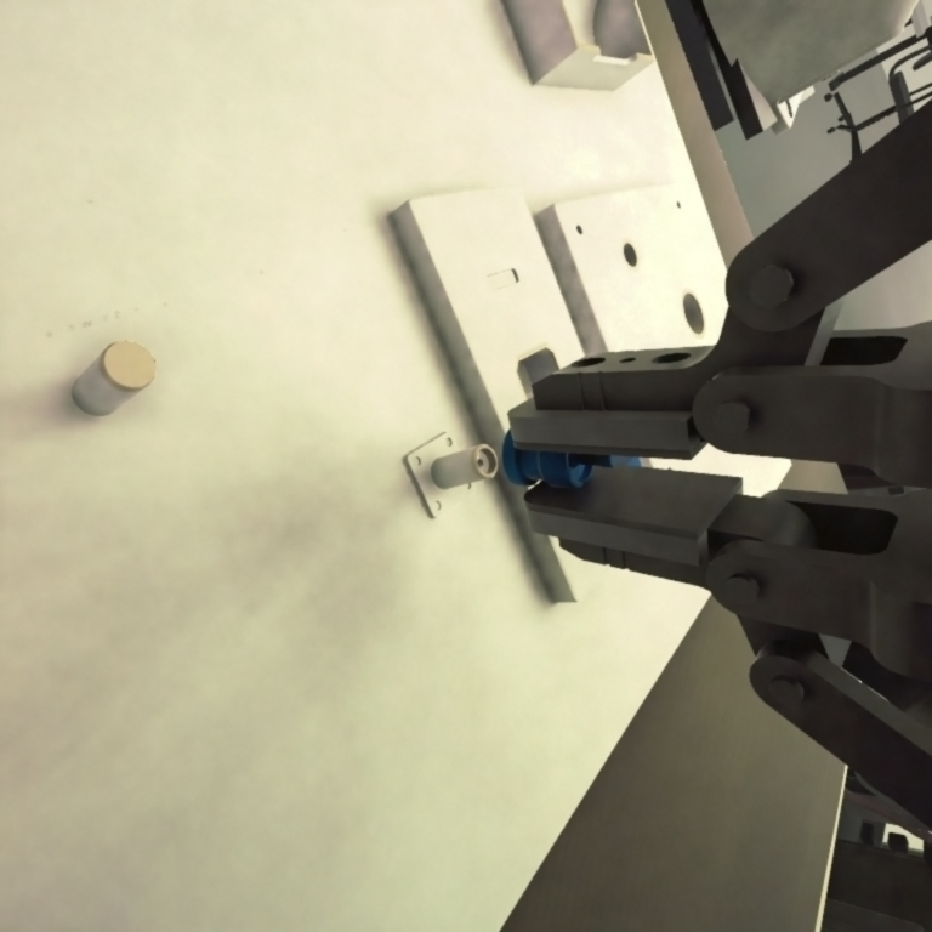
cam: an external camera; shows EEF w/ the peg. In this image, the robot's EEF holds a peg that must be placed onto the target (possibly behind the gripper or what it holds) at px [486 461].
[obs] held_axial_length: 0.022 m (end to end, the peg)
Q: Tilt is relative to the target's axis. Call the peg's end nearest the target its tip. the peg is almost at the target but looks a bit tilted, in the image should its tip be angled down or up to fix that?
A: its tip should be angled down.

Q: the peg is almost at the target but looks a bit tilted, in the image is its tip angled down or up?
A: its tip is angled up.

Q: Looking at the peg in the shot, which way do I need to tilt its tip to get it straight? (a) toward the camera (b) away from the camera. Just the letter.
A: b

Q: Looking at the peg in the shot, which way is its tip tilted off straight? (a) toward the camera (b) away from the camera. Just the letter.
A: a

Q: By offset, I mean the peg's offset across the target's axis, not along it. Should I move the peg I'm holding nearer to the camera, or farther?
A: I should move it farther.

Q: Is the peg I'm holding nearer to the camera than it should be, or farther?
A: It's nearer than it should be.

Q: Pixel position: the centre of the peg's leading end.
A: [518, 453]

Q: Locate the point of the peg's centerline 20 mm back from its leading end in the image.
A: [604, 457]

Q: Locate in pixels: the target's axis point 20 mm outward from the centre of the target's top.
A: [555, 444]

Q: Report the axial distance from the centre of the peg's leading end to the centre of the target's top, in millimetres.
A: 11.8 mm

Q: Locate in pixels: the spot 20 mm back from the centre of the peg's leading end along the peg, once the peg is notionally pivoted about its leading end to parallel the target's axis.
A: [595, 433]

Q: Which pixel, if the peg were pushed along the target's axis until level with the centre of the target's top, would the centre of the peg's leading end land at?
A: [479, 462]
